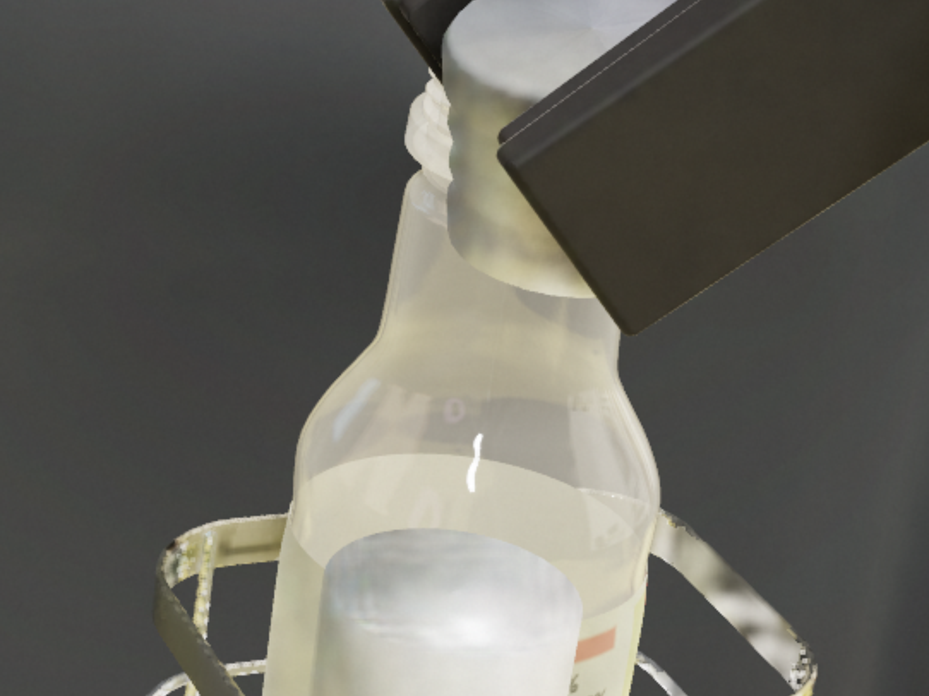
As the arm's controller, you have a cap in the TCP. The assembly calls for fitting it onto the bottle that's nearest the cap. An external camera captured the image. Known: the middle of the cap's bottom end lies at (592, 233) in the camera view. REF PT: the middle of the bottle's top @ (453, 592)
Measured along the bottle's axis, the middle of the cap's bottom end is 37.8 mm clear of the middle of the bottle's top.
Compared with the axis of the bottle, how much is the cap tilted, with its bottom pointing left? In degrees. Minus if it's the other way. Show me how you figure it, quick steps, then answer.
Bottom at (592, 233)
20 mm back along its center line: (592, 50)
If it were straight, that would be at (624, 44)
The difference has a component of 30.9 px left
At about 10.37 px/mm, that's 30.9 / 10.37 = 3.0 mm
Its back end leans asin(3.0 / 20) = 9° that way, so its bottom points right
Answer: -9
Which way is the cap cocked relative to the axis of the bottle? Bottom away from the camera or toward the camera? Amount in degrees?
7° away
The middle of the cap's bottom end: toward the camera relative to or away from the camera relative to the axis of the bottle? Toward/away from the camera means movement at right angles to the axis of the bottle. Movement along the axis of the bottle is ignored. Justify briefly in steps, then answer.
Bottom at (592, 233), bottle at (453, 592)
Gap along the axis ≈ 37.8 mm
Pushed straight on, it lands at (536, 561)
Its miss has a component of 43.5 px away from the camera
Scale that way ≈ 4.61 px/mm
Offset = 43.5 / 4.61 = 9.4 mm
Answer: Away
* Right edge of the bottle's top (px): (583, 613)
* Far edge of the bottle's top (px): (464, 531)
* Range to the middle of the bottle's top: 30.2 cm
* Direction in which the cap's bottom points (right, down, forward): [0.04, 0.84, 0.55]
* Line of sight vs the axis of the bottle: 61°
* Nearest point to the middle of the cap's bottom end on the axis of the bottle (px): (505, 256)
